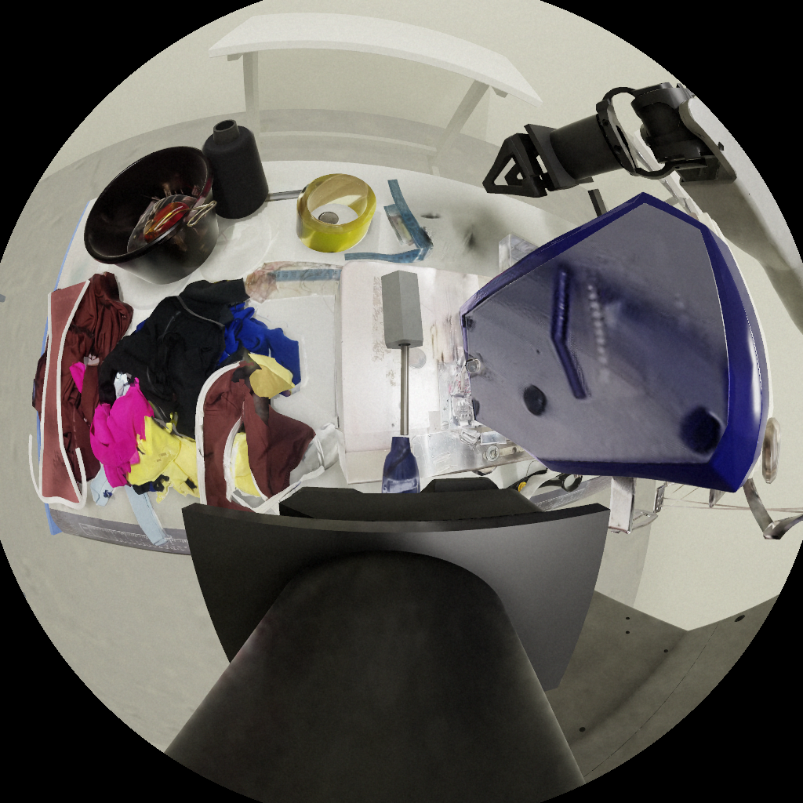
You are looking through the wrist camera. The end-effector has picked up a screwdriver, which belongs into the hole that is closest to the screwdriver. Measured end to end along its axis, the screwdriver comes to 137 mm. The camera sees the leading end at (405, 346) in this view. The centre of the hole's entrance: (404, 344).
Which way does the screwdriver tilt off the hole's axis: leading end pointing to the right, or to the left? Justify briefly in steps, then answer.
Leading end at (405, 346)
50 mm back along its center line: (405, 431)
If it were straight, that would be at (411, 431)
The difference has a component of 5.6 px to the left
At about 1.76 px/mm, that's 5.6 / 1.76 = 3.2 mm
Its tail end leans asin(3.2 / 50) = 4° that way, so its leading end points to the right
=> Right

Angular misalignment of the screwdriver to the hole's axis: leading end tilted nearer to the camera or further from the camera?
Further
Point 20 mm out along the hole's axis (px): (406, 378)
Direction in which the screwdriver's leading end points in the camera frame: [0.00, -0.99, 0.15]
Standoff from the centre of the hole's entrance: 0.5 mm
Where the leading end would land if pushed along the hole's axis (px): (405, 345)
